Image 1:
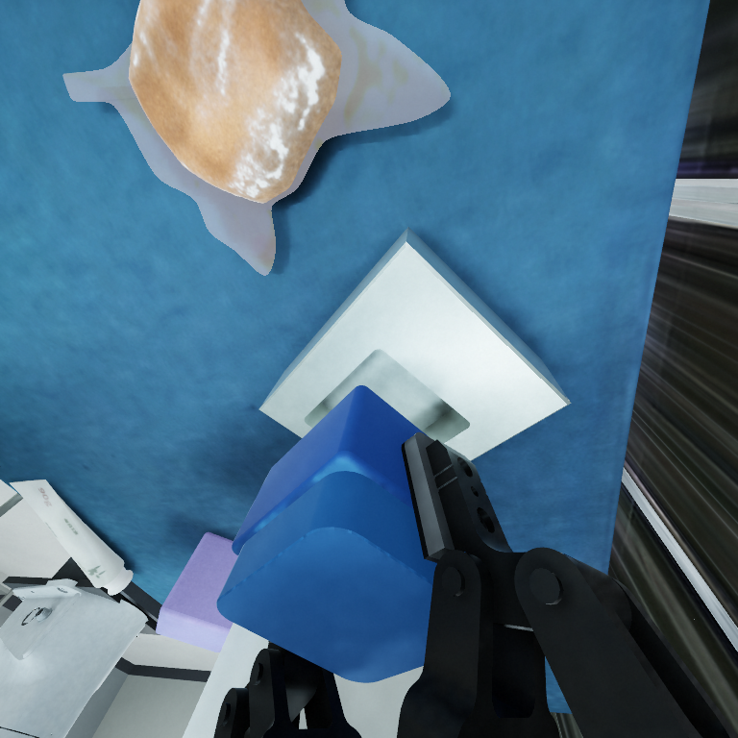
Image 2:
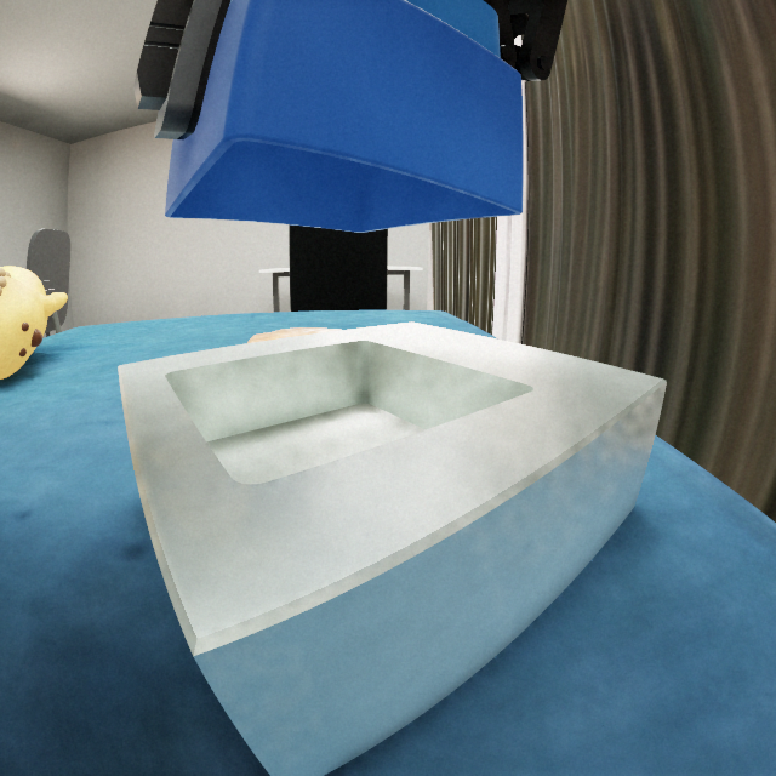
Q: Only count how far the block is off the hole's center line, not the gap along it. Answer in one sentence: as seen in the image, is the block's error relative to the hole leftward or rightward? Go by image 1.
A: Its error is leftward.
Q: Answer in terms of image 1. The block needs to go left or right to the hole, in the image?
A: Right
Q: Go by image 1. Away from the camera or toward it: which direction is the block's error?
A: Toward the camera.
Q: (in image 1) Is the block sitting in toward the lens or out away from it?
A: in
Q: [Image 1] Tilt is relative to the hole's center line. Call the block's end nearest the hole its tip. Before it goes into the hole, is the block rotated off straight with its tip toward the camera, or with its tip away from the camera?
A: It's rotated with its tip away from the camera.
